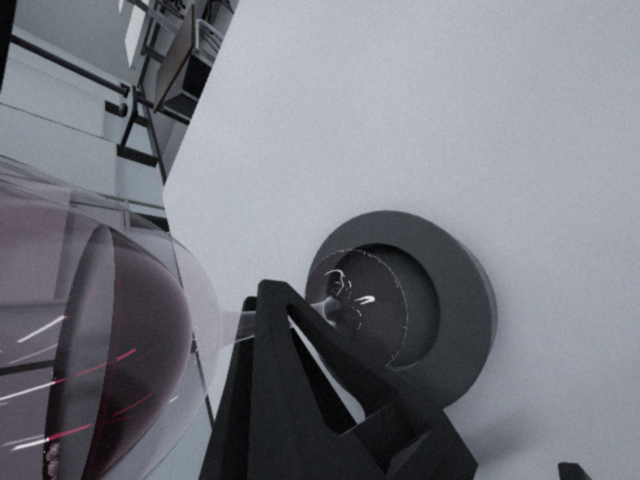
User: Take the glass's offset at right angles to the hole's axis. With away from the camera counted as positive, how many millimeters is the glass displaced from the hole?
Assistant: 14.6 mm
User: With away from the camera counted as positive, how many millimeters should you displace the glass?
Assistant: -14.6 mm
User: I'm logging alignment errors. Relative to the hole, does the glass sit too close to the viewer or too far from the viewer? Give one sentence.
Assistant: It sits too far from the viewer.
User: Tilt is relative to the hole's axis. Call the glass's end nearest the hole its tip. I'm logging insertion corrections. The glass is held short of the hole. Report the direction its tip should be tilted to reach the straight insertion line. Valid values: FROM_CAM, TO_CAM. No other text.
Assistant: TO_CAM
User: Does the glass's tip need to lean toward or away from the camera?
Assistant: It needs to lean toward the camera.
